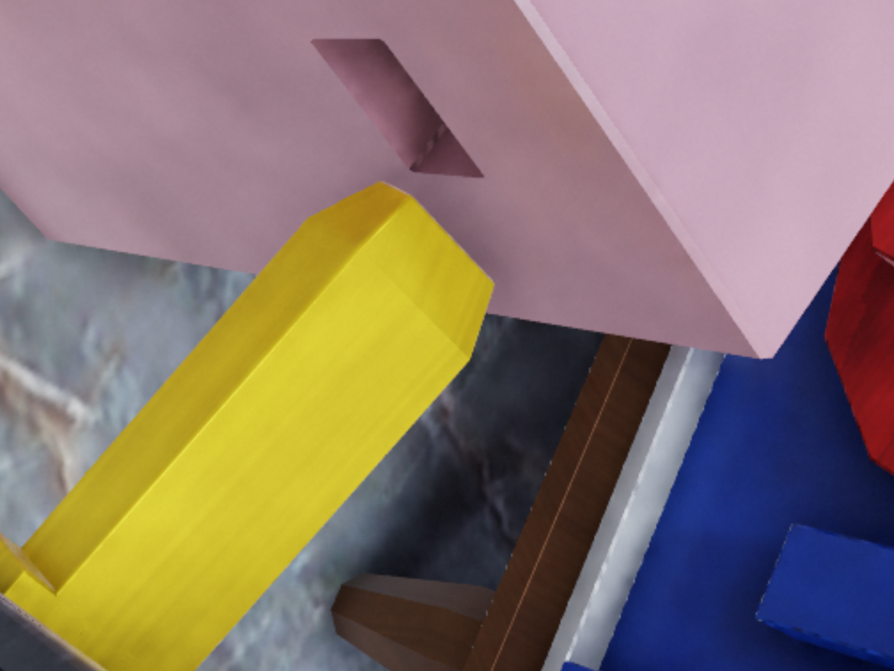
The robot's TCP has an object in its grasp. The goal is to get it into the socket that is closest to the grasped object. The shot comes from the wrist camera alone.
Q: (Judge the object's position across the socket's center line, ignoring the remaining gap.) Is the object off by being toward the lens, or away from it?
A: Toward the lens, 2.9 mm.

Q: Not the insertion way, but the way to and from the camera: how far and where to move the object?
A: 2.9 mm farther from the camera

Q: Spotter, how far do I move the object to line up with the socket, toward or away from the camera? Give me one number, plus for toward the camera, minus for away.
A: -2.9 mm

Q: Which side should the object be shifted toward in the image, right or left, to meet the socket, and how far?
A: Left, 7.2 mm

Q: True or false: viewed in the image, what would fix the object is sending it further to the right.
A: False

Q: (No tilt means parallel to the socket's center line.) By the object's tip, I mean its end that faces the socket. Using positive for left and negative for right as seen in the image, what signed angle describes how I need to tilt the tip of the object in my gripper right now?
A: 5°

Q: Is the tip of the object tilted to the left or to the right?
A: The tip is tilted to the right.

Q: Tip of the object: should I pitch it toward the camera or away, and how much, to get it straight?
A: Away, 15°

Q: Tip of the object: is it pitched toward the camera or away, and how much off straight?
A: Toward, 15°
